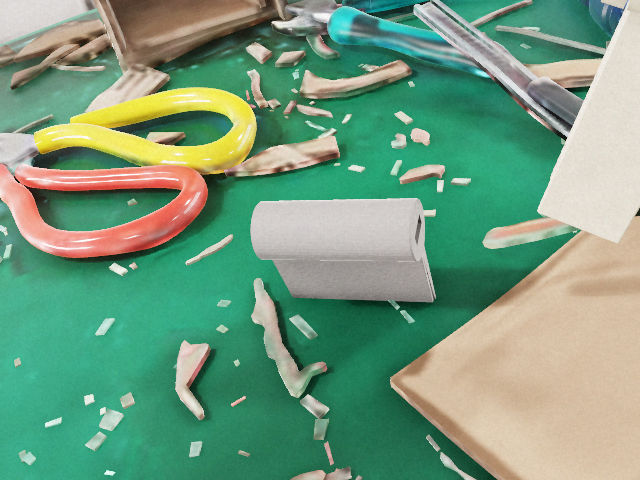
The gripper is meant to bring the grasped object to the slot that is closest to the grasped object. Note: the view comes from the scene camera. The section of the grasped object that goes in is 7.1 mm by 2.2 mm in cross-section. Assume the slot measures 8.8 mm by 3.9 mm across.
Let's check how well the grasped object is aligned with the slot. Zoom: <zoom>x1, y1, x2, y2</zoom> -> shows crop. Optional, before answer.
<zoom>400, 110, 630, 340</zoom>
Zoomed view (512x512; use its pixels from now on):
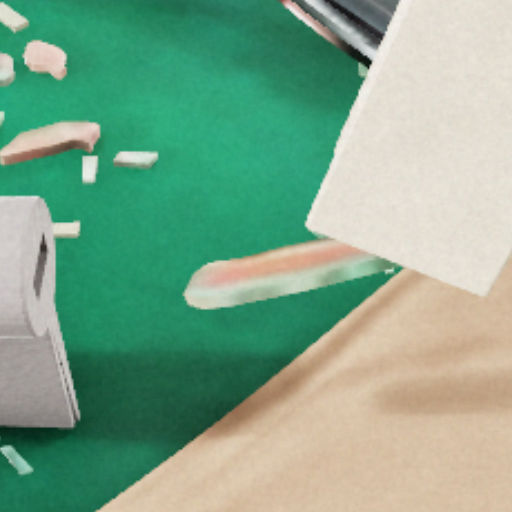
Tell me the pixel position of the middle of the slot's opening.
(40, 267)
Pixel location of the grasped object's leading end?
(186, 292)
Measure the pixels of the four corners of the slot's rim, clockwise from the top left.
(43, 230), (48, 251), (38, 304), (32, 283)
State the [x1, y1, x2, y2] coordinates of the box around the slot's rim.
[32, 230, 48, 304]
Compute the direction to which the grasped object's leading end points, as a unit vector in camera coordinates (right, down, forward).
[-0.86, 0.22, 0.46]
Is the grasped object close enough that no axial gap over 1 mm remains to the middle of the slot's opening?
No
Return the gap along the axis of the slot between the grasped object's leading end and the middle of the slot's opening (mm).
17.8 mm
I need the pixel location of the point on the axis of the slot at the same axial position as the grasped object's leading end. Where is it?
(184, 266)
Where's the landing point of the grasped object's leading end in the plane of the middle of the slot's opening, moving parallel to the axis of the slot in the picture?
(44, 292)
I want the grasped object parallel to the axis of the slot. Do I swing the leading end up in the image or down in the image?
Up
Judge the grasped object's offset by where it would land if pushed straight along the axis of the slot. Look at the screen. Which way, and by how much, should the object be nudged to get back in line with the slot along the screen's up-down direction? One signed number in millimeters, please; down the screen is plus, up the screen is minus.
-3.1 mm
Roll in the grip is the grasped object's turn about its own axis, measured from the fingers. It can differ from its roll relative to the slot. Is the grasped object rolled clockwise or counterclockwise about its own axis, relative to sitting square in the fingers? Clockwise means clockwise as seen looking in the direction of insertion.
Counterclockwise
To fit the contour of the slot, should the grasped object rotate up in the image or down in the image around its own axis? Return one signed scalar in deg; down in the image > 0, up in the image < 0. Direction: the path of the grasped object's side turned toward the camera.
9.4
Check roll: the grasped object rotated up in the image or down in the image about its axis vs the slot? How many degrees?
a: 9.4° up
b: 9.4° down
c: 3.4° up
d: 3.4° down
a
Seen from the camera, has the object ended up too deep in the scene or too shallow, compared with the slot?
Too deep
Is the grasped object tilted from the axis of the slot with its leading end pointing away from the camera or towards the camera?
Away
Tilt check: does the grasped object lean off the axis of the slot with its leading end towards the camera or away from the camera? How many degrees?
Away, 7.8°
